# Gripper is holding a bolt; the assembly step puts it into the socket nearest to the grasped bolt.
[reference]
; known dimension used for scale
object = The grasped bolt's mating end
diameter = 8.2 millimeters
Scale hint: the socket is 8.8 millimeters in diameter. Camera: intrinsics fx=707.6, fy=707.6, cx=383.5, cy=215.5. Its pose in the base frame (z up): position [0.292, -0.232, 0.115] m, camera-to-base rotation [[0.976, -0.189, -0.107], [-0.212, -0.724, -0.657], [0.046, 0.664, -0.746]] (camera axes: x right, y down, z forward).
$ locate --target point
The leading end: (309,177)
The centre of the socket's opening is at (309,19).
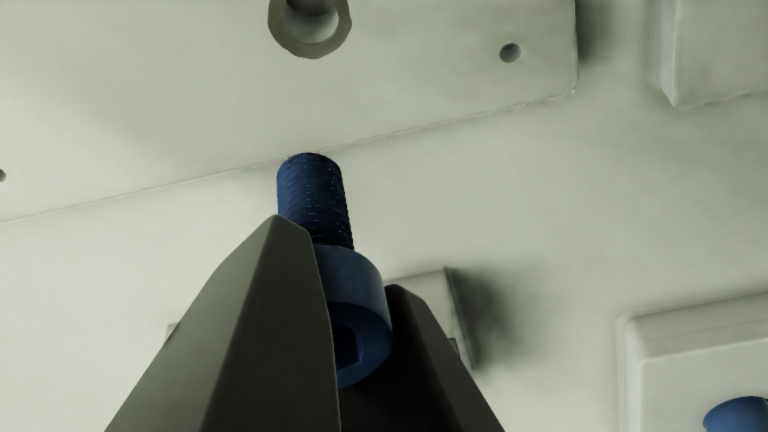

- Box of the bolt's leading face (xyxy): [276, 150, 341, 203]
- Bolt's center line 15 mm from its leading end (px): (317,256)
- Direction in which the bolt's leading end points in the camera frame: [-0.14, -0.62, 0.77]
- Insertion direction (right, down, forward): [-0.05, -0.66, 0.75]
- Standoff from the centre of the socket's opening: 30 mm
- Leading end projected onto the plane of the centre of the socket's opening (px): (315,59)
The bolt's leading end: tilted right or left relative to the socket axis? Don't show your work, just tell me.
Left
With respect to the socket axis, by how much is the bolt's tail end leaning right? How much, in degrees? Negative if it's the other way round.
5.2
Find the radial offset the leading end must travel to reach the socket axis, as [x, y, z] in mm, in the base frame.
[1.0, 6.6, 0.0]
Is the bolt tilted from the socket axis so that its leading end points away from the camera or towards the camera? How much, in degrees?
Away, 3.7°
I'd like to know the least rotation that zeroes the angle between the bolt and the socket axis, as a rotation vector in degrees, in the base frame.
[2, -6, 0]
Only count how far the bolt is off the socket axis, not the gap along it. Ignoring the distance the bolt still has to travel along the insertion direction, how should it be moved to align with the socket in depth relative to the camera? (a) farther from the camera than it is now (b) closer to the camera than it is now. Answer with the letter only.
b
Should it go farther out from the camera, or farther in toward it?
Farther in toward the camera, 7 mm.
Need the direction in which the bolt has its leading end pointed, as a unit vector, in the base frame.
[-0.11, -0.03, -0.99]
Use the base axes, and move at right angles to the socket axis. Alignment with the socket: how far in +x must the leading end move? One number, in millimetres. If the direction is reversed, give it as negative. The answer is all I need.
1
